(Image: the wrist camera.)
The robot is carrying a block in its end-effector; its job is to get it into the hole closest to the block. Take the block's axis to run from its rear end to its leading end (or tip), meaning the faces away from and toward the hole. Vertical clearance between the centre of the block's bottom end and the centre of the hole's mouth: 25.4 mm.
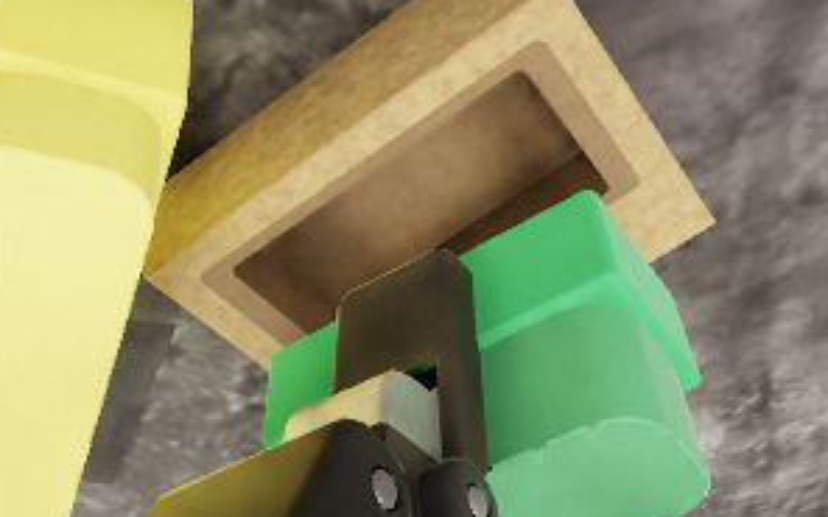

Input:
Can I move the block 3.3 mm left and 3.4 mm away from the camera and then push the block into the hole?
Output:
Not yet. That move goes the wrong way. Tilt the block's rear end 7 degrees right and 3 degrees toward the camera, pivoting on its leading end. Move the block 3.3 mm left and 3.4 mm toward the camera. Then slide it straight in.
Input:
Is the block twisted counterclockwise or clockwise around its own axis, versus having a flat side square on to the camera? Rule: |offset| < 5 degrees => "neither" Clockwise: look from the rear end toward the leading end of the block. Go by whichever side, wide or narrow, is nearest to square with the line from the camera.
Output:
Counterclockwise
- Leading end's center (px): (469, 328)
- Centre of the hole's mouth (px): (423, 229)
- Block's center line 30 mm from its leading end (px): (488, 480)
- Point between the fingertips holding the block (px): (462, 341)
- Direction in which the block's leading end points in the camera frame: [-0.08, -0.68, 0.73]
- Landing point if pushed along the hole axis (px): (443, 238)
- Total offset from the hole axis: 4.8 mm
